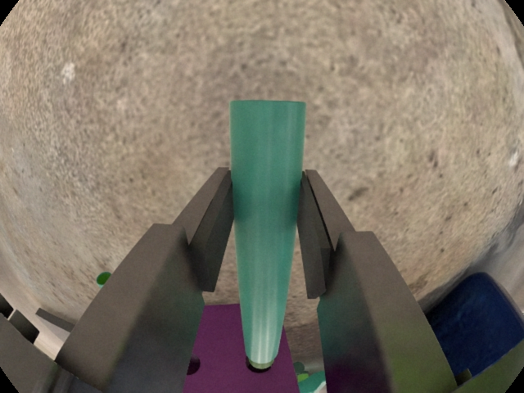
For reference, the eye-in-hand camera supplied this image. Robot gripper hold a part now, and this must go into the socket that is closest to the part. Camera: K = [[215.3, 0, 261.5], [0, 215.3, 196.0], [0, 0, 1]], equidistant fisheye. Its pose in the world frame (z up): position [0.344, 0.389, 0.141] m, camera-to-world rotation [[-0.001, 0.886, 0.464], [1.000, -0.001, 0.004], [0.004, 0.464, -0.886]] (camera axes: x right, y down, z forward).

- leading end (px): [261, 358]
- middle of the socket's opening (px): [259, 360]
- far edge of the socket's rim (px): [258, 349]
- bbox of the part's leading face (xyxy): [248, 347, 274, 369]
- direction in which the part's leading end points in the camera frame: [-0.01, 0.90, 0.43]
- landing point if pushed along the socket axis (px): [261, 368]
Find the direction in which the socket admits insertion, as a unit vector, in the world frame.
[1.00, 0.00, 0.00]
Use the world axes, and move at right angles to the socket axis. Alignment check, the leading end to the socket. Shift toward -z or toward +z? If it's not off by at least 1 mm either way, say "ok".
-z
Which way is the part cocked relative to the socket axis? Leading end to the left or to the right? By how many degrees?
1° left
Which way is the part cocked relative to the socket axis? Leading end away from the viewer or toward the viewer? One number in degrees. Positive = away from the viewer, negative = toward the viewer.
-2
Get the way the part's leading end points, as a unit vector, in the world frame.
[1.00, -0.01, 0.04]
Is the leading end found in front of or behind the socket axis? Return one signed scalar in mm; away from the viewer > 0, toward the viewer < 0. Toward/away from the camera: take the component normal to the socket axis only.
-8.1
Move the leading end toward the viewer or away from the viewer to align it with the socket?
away
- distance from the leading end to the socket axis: 8.3 mm
